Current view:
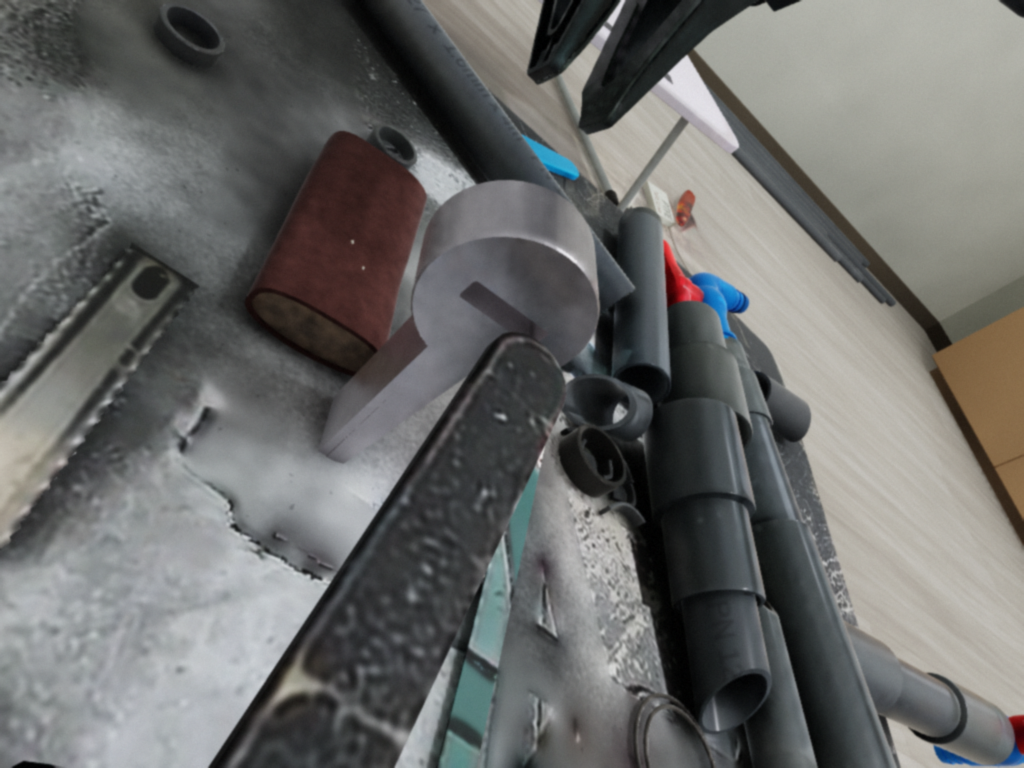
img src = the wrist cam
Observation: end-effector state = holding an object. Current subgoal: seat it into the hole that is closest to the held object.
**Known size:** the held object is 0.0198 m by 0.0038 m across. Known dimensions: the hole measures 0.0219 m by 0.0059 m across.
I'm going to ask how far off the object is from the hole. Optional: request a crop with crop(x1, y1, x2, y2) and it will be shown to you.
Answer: crop(360, 220, 760, 620)
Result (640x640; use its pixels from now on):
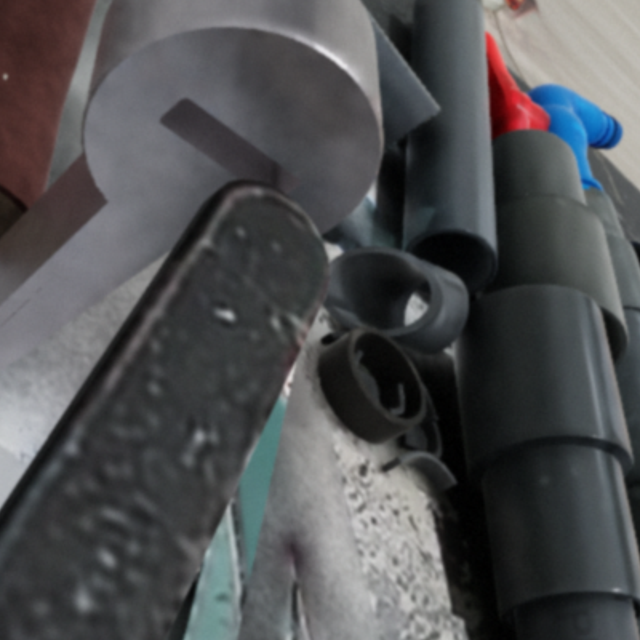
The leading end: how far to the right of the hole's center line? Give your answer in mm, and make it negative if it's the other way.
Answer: 8.0
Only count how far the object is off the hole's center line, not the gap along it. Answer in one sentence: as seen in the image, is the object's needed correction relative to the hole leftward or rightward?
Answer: Its needed correction is leftward.
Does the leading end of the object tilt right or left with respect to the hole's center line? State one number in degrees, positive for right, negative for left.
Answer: 18.1
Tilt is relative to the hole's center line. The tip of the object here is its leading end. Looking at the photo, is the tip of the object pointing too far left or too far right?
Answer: It's pointing too far right.
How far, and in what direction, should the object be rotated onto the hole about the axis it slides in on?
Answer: 3.0 degrees clockwise
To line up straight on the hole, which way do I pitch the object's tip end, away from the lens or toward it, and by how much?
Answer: Toward the lens, 6.5°
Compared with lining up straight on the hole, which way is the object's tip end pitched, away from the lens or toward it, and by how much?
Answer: Away from the lens, 6.5°
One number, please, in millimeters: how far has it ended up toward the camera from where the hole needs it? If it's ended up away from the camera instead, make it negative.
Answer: -2.7 mm
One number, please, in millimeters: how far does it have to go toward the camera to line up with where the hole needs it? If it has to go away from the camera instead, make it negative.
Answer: +2.7 mm
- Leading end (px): (288, 207)
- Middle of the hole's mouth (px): (231, 152)
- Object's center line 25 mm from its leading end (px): (222, 325)
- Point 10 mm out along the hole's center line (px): (228, 201)
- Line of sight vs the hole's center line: 40.4°
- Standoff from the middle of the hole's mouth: 8.0 mm
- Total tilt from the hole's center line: 19.2°
